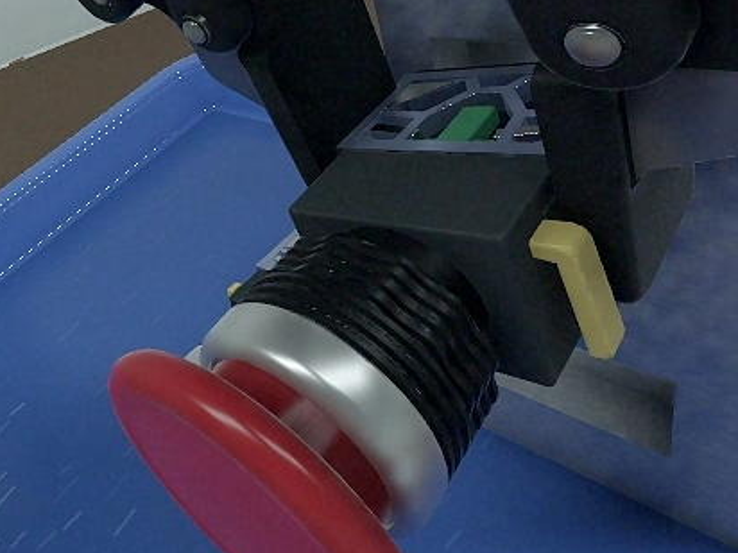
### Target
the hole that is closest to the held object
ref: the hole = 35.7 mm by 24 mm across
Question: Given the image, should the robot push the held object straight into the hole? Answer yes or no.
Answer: No. Twist the held object 10° clockwise, as seen from its rear end. Move the held object 0.6 mm right and 2.6 mm to the near side. Then slide it straight in.

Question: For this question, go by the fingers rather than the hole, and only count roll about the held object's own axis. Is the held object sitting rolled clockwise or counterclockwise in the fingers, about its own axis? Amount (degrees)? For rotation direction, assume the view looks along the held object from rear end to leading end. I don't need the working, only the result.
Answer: counterclockwise, 8°
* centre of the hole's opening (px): [548, 109]
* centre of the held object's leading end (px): [535, 120]
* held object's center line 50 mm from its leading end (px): [370, 340]
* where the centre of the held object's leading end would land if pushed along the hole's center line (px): [536, 118]
